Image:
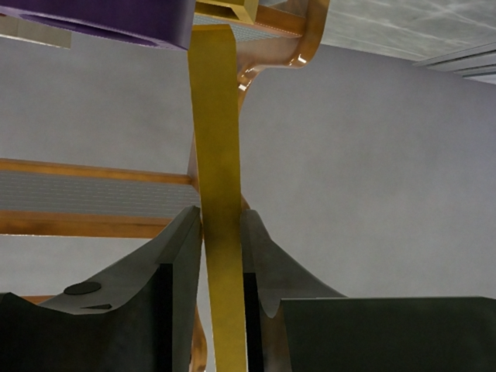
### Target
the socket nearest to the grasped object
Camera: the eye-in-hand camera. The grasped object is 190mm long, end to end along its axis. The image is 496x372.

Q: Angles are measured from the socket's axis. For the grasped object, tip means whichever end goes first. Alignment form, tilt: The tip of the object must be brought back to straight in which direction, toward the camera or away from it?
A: The tip must be brought back 15° away from the camera.
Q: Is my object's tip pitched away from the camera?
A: No.
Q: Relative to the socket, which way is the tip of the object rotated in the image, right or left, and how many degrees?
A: Left, 13 degrees
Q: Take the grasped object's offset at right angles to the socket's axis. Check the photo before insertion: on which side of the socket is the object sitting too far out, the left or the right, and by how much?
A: The right, 2.0 mm
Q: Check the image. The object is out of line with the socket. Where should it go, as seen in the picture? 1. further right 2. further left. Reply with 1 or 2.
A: 2
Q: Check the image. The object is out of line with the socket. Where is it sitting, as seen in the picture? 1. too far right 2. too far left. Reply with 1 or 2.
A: 1
